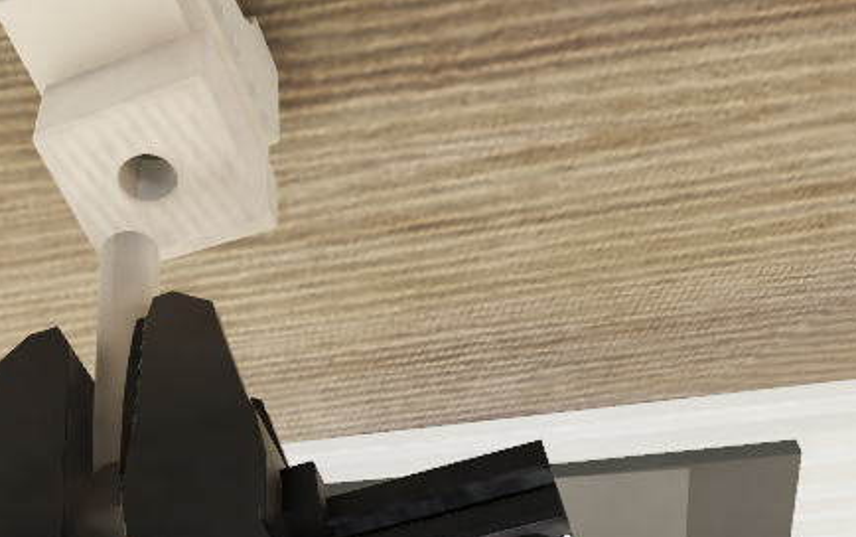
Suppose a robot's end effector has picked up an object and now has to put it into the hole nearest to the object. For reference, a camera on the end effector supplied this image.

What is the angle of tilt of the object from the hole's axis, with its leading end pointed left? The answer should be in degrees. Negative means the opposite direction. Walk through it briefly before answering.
Leading end at (129, 252)
20 mm back along its center line: (128, 338)
If it were straight, that would be at (119, 339)
The difference has a component of 9.4 px right
At about 6.94 px/mm, that's 9.4 / 6.94 = 1.4 mm
Its tail end leans asin(1.4 / 20) = 4° that way, so its leading end points left
=> 4

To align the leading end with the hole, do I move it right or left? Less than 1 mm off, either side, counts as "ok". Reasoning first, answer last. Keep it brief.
Leading end at (129, 252), hole at (147, 180)
Gap along the axis ≈ 15.4 mm
Pushed straight in, it lands at (136, 195)
Its miss has a component of 9.0 px left
Scale that way ≈ 6.07 px/mm
Offset = 9.0 / 6.07 = 1.5 mm
=> Right

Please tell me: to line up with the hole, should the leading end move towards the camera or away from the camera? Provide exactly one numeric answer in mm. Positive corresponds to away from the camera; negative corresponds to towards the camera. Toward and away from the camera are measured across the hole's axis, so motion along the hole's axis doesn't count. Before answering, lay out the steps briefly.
Leading end at (129, 252), hole at (147, 180)
Gap along the axis ≈ 15.4 mm
Pushed straight in, it lands at (136, 195)
Its miss has a component of 15.9 px away from the camera
Scale that way ≈ 4.94 px/mm
Offset = 15.9 / 4.94 = 3.2 mm
=> -3.2

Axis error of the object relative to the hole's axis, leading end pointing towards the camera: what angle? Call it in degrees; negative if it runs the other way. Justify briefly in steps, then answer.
If it were straight, the object would be seen about 39° from end-on
It's seen about 38° from end-on
Its tail end leans 39 - 38 = 1° towards the camera, so its leading end points away from the camera
=> -1

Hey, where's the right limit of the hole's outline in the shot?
(176, 183)

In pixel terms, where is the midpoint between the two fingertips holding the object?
(131, 364)

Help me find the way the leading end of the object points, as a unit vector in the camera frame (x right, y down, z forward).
[0.00, -0.64, 0.77]
